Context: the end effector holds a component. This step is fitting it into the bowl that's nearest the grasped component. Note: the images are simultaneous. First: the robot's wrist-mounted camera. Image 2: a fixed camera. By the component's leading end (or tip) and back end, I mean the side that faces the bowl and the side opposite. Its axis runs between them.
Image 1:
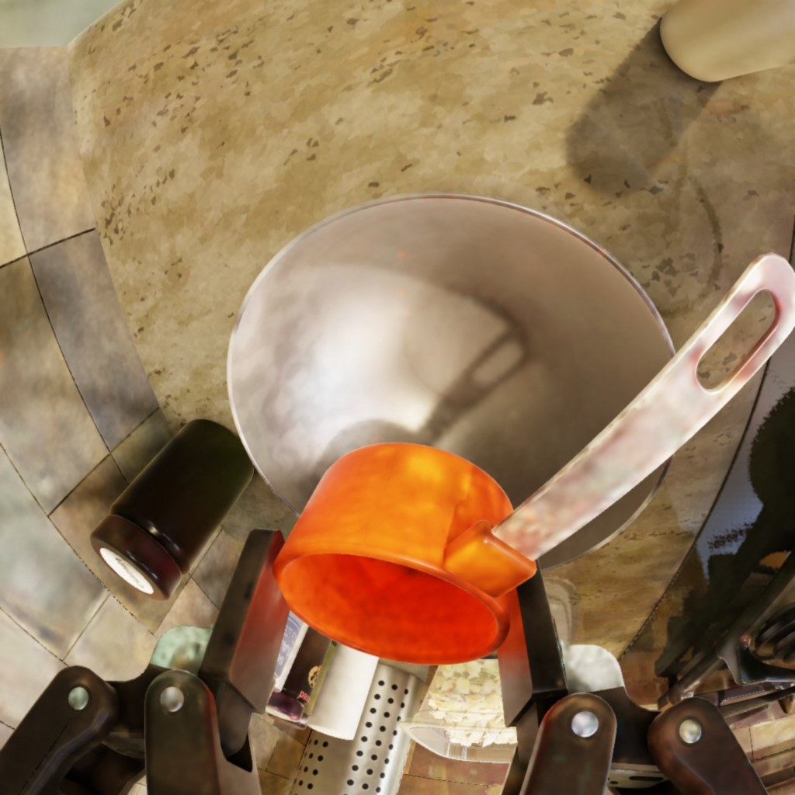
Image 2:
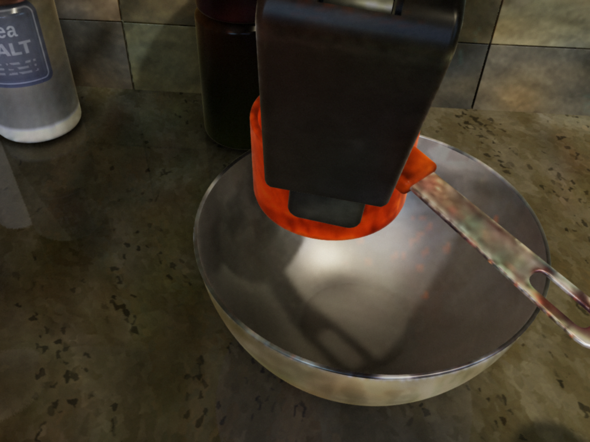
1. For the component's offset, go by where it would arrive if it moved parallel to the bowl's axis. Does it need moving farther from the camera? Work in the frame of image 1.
No.
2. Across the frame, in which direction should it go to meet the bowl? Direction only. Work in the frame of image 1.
right
